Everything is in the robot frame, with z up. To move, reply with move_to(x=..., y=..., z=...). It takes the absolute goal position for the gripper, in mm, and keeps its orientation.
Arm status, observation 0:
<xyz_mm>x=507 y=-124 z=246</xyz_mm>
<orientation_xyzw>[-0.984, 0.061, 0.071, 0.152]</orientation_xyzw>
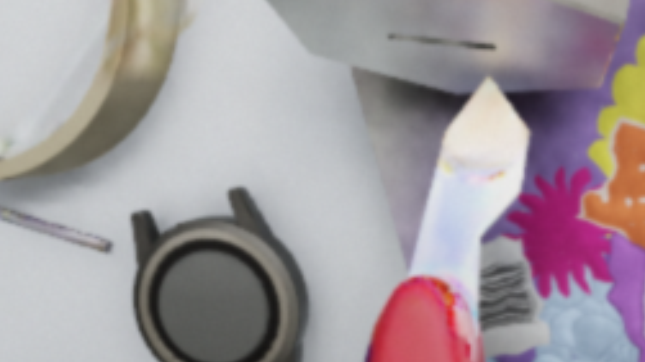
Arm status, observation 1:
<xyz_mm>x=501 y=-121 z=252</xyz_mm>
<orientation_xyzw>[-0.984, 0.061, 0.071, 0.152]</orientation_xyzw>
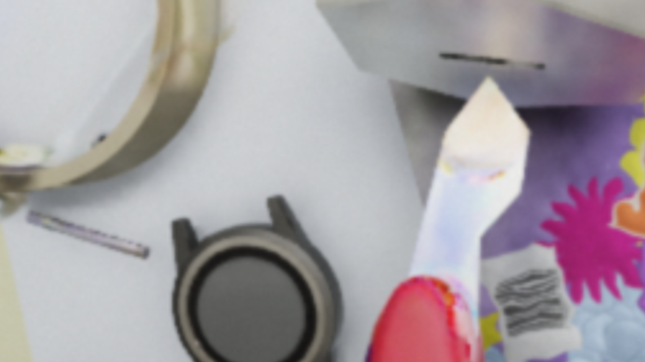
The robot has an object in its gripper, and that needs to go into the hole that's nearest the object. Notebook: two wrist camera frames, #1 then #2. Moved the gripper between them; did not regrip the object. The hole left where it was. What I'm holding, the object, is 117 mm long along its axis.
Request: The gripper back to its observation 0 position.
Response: move_to(x=507, y=-124, z=246)
